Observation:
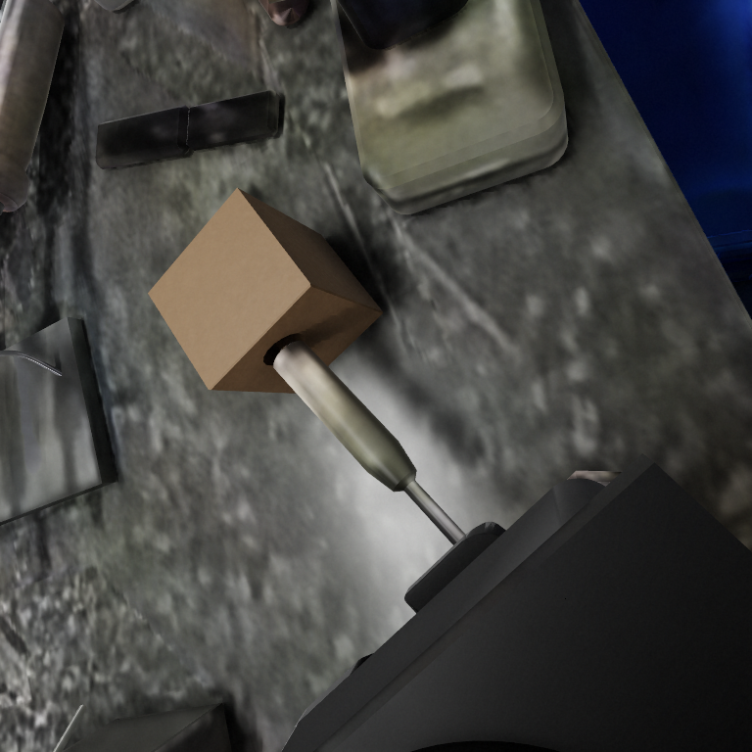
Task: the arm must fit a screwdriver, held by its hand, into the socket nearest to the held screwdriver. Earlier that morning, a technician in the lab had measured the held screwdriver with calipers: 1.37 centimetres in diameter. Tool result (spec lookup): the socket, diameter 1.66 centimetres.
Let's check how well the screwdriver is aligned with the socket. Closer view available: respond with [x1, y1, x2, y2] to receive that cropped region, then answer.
[210, 340, 400, 530]
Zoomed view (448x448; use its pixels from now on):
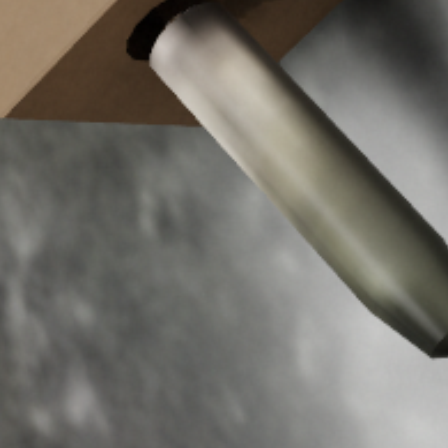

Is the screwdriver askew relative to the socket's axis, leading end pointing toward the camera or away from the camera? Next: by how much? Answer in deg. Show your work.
If it were straight, the screwdriver would be seen about 65° from end-on
It's seen about 62° from end-on
Its tail end leans 65 - 62 = 3° toward the camera, so its leading end points away from the camera
So: Away, 3°

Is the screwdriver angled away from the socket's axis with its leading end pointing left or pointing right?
Left
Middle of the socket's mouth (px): (176, 23)
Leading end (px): (180, 29)
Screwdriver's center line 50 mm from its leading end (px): (405, 274)
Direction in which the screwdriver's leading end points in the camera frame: [-0.66, -0.67, 0.35]
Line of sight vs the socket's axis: 64°
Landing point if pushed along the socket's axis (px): (176, 23)
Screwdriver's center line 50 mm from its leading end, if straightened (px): (374, 305)
